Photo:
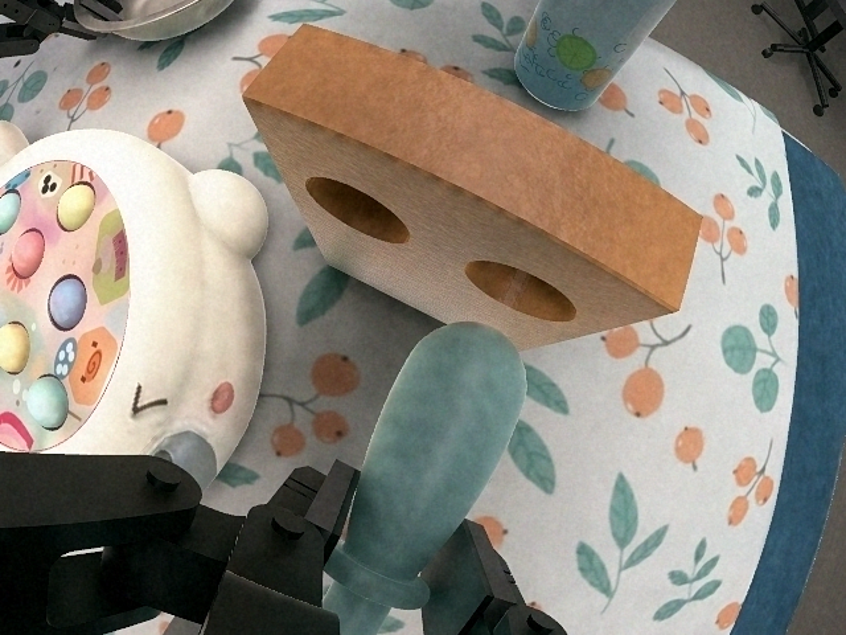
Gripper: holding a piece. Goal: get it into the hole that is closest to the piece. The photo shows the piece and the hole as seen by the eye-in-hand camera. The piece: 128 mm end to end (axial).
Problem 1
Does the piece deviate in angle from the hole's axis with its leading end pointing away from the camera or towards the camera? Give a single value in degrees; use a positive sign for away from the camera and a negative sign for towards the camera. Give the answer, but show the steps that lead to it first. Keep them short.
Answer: If it were straight, the piece would be seen about 78° from end-on
It's seen about 67° from end-on
Its rear end leans 78 - 67 = 11° towards the camera, so its leading end points away from the camera
So: 11
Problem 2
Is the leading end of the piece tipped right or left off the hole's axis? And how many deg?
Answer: Left, 2°
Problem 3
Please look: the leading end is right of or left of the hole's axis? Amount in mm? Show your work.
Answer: Leading end at (488, 329), hole at (519, 293)
Gap along the axis ≈ 12.4 mm
Pushed straight in, it lands at (507, 287)
Its miss has a component of 12.8 px left
Scale that way ≈ 3.78 px/mm
Offset = 12.8 / 3.78 = 3.4 mm
So: Left, 3.4 mm
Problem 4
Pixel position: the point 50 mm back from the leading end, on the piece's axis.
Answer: (403, 512)
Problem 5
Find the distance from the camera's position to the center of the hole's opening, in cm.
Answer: 11.5 cm
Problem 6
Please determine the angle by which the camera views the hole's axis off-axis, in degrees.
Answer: 72°
